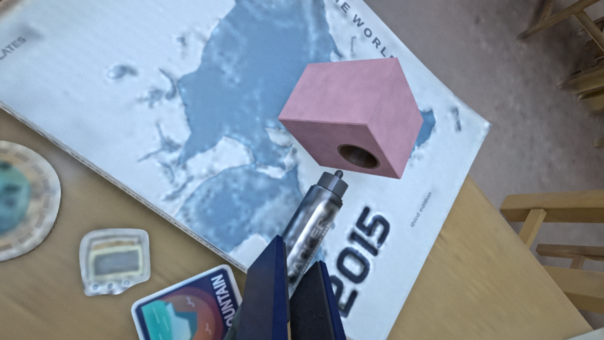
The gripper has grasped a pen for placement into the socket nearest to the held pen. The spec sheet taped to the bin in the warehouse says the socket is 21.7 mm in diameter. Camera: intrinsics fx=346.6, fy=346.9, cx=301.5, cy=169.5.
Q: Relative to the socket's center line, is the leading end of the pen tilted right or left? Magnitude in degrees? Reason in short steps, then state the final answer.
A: Leading end at [341, 170]
50 mm back along its center line: [295, 249]
If it were straight, that would be at [303, 253]
The difference has a component of 9.2 px left
At about 1.91 px/mm, that's 9.2 / 1.91 = 4.8 mm
Its rear end leans asin(4.8 / 50) = 6° that way, so its leading end points right
Final answer: Right, 6°
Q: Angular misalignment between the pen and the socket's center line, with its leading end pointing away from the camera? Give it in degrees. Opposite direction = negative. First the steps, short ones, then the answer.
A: If it were straight, the pen would be seen about 69° from end-on
It's seen about 77° from end-on
Its rear end leans 77 - 69 = 8° away from the camera, so its leading end points toward the camera
Final answer: -8
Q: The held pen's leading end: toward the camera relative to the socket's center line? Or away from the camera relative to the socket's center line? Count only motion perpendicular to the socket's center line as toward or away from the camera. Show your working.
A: Leading end at [341, 170], socket at [358, 156]
Gap along the axis ≈ 8.0 mm
Pushed straight in, it lands at [346, 158]
Its miss has a component of 6.2 px away from the camera
Scale that way ≈ 0.73 px/mm
Offset = 6.2 / 0.73 = 8.5 mm
Final answer: Away
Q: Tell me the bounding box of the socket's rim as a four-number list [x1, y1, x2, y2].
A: [339, 145, 377, 167]
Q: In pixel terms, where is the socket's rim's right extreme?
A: [376, 165]
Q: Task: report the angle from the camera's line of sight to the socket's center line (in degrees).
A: 66°
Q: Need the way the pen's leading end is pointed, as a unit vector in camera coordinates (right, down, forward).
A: [0.51, -0.84, 0.17]
